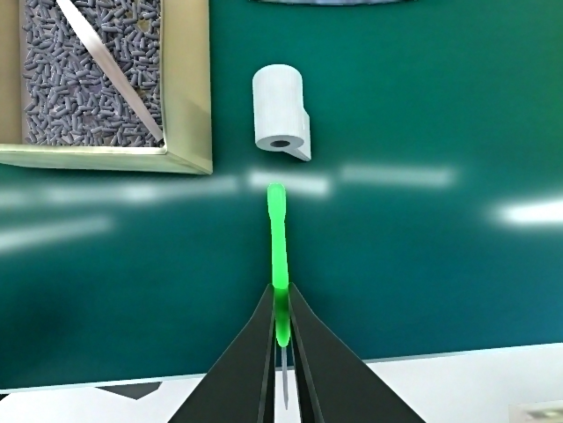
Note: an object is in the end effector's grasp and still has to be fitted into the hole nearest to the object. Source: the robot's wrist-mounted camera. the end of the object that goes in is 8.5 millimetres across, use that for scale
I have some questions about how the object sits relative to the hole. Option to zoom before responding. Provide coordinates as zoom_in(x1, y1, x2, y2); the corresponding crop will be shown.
zoom_in(210, 120, 340, 250)
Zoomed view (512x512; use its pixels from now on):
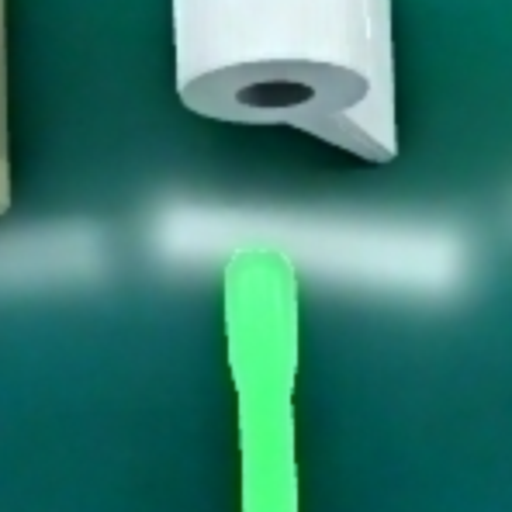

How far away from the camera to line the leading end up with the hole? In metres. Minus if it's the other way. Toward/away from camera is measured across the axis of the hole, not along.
-0.0035

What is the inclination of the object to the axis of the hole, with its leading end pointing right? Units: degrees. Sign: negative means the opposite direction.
0.1

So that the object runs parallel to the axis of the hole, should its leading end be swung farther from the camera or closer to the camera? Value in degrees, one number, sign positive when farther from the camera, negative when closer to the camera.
7.9

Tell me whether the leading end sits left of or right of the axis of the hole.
Left

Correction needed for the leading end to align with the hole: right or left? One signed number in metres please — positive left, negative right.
-0.0028
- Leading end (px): (258, 250)
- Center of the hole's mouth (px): (274, 95)
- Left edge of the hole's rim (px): (234, 96)
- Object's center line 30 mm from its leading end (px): (269, 484)
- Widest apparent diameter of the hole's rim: 79 px
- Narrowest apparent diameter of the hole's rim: 27 px
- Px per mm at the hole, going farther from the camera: 2.8
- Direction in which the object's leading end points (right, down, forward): [-0.04, -0.99, -0.16]
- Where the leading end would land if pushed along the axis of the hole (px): (251, 105)
